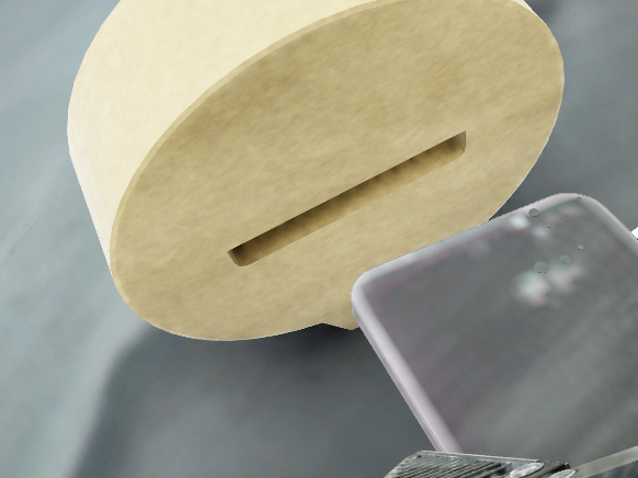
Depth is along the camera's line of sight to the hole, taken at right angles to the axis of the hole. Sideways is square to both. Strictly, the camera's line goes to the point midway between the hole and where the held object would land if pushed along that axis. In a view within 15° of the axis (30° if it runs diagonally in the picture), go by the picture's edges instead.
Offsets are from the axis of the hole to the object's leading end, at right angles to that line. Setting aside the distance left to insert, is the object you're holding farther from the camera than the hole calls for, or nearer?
Nearer
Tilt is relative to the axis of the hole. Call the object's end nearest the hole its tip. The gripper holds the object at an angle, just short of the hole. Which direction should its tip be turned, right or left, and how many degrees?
Right, 3.7 degrees
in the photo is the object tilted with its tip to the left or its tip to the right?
left
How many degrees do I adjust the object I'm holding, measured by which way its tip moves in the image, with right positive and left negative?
3.7°
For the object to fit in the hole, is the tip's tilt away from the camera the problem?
Yes
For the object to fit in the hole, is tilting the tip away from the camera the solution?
No
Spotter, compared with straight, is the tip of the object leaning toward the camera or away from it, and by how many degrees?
Away from the camera, 7.4°
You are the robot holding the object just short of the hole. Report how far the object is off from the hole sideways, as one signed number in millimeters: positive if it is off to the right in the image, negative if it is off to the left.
+22.5 mm
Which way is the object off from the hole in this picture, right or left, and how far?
Right, 22.5 mm
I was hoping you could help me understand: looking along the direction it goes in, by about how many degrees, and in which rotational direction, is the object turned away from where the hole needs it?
12.3° clockwise
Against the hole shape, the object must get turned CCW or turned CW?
CCW
